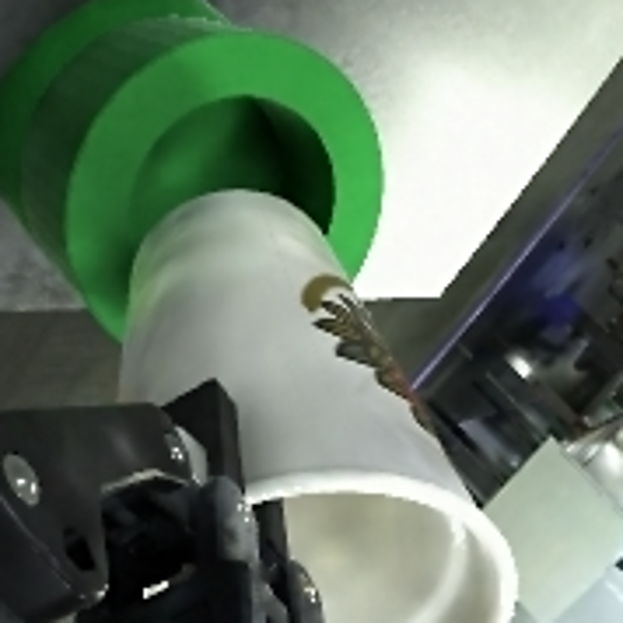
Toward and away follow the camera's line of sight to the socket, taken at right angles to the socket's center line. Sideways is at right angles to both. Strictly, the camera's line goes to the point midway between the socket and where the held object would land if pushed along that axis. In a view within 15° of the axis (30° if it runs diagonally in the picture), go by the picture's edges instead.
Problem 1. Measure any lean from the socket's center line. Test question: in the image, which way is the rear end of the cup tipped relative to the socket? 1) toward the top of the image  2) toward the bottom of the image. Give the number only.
2
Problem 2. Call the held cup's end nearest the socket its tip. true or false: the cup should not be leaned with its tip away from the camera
true
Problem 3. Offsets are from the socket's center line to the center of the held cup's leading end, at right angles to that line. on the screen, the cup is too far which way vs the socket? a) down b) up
a
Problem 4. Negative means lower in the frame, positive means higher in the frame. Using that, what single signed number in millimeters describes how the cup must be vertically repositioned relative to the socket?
+19.6 mm
